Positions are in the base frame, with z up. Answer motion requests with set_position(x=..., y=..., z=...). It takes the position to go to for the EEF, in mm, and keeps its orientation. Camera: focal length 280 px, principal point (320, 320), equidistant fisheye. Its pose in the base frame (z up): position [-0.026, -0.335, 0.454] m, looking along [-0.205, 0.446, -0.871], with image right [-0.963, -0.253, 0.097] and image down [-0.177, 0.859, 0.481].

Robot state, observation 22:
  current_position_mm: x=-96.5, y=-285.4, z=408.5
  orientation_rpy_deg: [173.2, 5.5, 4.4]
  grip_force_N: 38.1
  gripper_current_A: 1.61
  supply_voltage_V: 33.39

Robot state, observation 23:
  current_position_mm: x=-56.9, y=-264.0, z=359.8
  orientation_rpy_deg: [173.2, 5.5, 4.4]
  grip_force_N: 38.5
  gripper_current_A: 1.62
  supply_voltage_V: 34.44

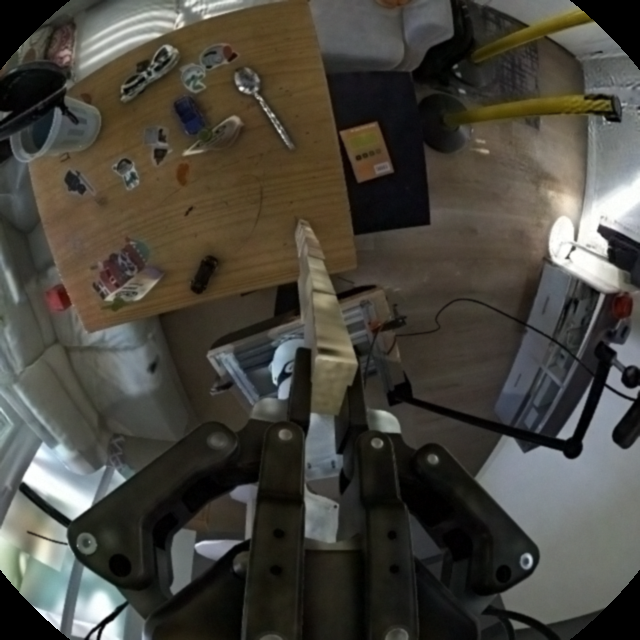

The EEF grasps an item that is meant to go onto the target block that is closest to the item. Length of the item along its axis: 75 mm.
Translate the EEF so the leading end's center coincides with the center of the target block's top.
set_position(x=-56.7, y=-264.0, z=355.2)

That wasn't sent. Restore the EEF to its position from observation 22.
set_position(x=-96.5, y=-285.4, z=408.5)

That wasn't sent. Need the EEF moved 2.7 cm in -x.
set_position(x=-83.9, y=-264.0, z=359.8)
